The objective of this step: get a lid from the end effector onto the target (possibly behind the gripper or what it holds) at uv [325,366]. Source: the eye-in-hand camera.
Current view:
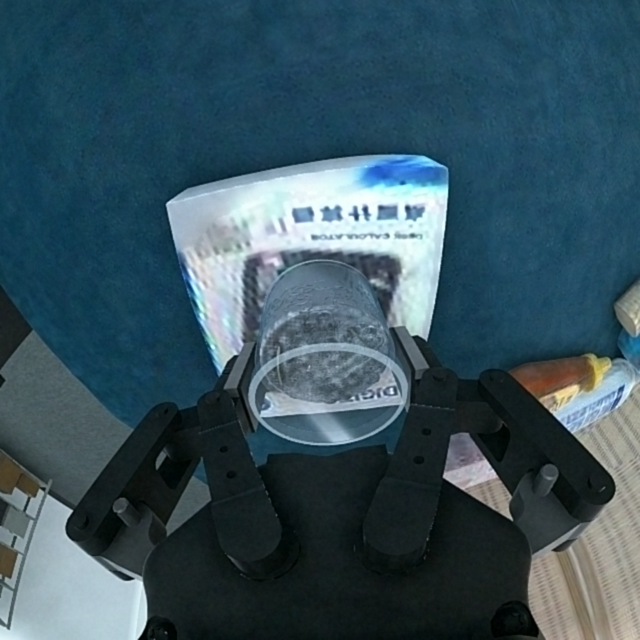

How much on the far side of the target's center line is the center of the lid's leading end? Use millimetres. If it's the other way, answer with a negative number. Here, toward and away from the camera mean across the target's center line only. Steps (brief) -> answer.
Leading end at [328, 390], target at [325, 366]
Gap along the axis ≈ 11.4 mm
Pushed straight on, it lands at [326, 370]
Its miss has a component of 4.3 px away from the camera
Scale that way ≈ 1.75 px/mm
Offset = 4.3 / 1.75 = 2.5 mm
Answer: 2.5

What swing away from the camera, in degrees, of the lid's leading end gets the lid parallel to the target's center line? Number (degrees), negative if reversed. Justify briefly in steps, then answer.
Leading end at [328, 390]
10 mm back along its center line: [329, 411]
If it were straight, that would be at [330, 411]
The difference has a component of 0.3 px away from the camera
At about 1.67 px/mm, that's 0.3 / 1.67 = 0.2 mm
Its back end leans asin(0.2 / 10) = 1° that way, so its leading end points toward the camera
Answer: 1

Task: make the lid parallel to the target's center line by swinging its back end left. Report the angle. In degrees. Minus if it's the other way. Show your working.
Leading end at [328, 390]
10 mm back along its center line: [329, 411]
If it were straight, that would be at [330, 411]
The difference has a component of 0.7 px left
At about 2.76 px/mm, that's 0.7 / 2.76 = 0.3 mm
Its back end leans asin(0.3 / 10) = 2° that way, so its leading end points right
Answer: -2

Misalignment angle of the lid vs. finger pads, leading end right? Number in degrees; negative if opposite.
0

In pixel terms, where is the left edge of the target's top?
[255, 371]

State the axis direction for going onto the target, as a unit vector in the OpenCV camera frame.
[-0.05, -0.58, 0.81]

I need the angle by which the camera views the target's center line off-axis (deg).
44 degrees

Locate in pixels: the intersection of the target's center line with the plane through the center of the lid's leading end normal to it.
[327, 386]

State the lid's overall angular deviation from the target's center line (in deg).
2 degrees
